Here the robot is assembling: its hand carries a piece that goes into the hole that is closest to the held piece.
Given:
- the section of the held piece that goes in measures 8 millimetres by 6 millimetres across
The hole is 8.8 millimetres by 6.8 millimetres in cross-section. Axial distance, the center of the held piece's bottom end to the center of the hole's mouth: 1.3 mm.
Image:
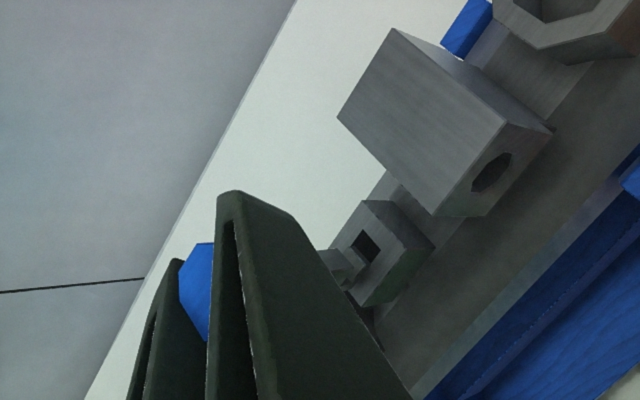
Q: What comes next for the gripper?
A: Swing the piece's rear end 2° toward the top of the picture and 7° to the far side, pivoting on its leading end. Shift the piece 3 mm toward the top of the picture and 2 mm to the near side. Then guide it straight in.
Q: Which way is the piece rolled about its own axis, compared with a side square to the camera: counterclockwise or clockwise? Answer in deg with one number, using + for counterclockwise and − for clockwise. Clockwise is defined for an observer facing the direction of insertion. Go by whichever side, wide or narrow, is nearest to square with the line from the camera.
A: 36
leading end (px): [352, 267]
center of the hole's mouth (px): [361, 253]
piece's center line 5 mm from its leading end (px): [340, 269]
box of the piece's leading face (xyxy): [334, 244, 372, 290]
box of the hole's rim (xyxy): [342, 228, 381, 278]
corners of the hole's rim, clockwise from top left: [362, 228], [381, 250], [359, 278], [342, 256]
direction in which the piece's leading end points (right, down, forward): [0.58, 0.00, 0.82]
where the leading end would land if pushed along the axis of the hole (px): [356, 267]
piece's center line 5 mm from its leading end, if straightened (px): [337, 269]
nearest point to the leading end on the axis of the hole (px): [357, 253]
